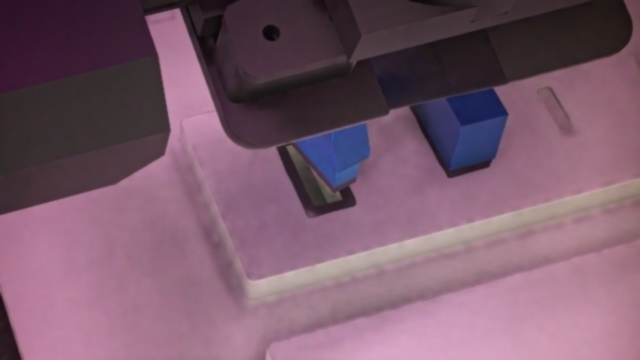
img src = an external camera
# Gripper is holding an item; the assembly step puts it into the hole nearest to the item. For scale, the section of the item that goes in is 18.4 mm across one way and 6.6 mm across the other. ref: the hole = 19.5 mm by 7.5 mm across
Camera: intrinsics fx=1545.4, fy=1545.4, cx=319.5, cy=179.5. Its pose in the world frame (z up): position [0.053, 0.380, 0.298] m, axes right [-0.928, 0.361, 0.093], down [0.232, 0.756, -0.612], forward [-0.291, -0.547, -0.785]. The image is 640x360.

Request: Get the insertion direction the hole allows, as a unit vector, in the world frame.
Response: [0.00, 0.00, -1.00]
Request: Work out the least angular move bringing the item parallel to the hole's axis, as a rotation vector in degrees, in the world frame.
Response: [0, 0, 0]
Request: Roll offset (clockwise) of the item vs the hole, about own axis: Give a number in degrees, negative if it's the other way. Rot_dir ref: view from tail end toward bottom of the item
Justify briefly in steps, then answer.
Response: Across its bottom, its midline runs from [310, 166] to [333, 155]
Matched to the hole, that would run from [308, 164] to [334, 157]
So it's rolled about 15° anticlockwise
Final answer: -15
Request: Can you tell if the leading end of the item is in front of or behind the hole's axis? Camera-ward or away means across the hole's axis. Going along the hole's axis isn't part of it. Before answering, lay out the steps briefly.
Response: Bottom at [321, 161], hole at [314, 171]
Gap along the axis ≈ 1.5 mm
Pushed straight in, it lands at [321, 165]
Its miss has a component of 7.4 px away from the viewer
Scale that way ≈ 3.34 px/mm
Offset = 7.4 / 3.34 = 2.2 mm
Final answer: Behind
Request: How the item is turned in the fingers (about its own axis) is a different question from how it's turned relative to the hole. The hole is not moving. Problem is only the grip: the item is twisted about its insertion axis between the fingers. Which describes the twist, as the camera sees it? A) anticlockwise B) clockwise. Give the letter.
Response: A
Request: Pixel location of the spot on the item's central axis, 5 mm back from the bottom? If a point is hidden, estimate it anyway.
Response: [323, 147]
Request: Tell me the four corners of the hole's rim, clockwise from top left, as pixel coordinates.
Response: [284, 144], [314, 136], [344, 199], [314, 207]
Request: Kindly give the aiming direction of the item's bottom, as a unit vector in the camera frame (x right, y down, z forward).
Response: [-0.09, 0.61, 0.79]
